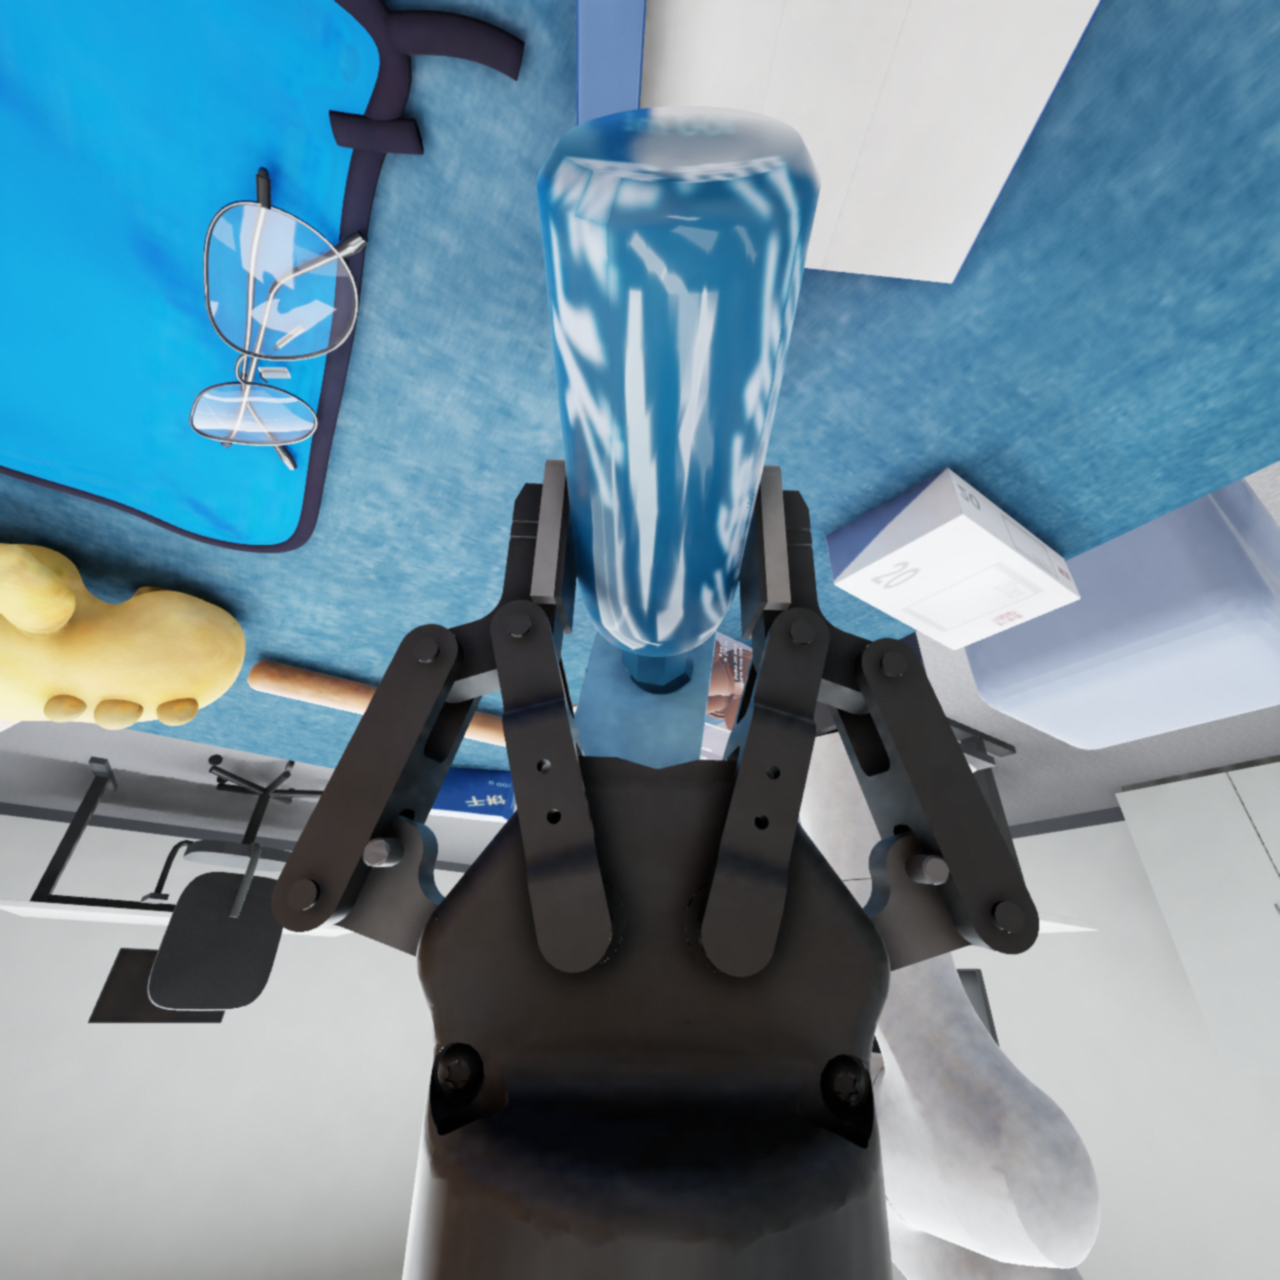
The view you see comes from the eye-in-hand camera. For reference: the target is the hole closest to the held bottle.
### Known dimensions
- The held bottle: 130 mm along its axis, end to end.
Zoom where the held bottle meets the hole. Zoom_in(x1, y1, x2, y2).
zoom_in(510, 480, 780, 750)
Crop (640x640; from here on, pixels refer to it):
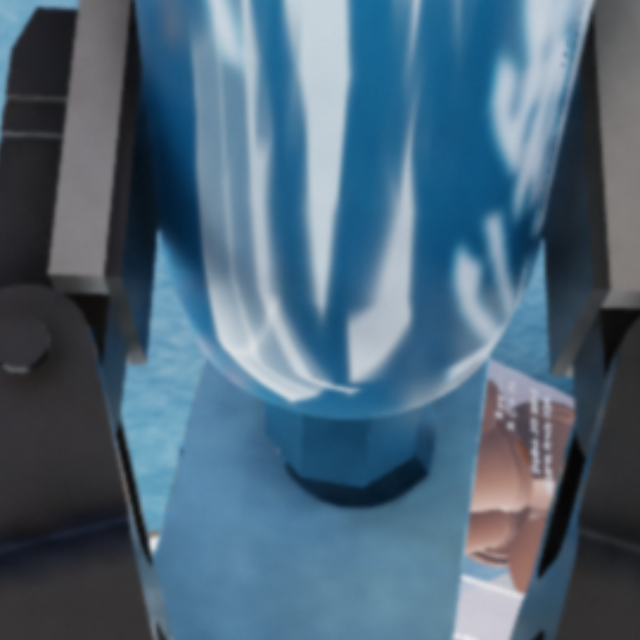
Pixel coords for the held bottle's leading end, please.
(343, 421)
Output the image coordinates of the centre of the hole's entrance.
(357, 433)
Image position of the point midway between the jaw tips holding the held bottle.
(357, 50)
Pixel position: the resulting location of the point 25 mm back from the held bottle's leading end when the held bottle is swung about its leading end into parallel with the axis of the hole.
(349, 319)
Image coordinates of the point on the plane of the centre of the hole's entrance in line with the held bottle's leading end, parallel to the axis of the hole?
(343, 434)
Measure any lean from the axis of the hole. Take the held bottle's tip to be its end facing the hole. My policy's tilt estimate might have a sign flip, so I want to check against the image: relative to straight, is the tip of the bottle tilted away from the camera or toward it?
The tip is tilted toward the camera.
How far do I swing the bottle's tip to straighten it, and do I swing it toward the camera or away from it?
5°, away from the camera
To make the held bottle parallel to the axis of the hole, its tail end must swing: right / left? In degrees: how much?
0°
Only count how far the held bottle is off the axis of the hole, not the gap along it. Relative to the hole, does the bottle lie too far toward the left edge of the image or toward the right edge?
It lies too far toward the left edge.
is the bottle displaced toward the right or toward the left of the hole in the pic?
toward the left
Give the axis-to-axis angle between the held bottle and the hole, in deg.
5
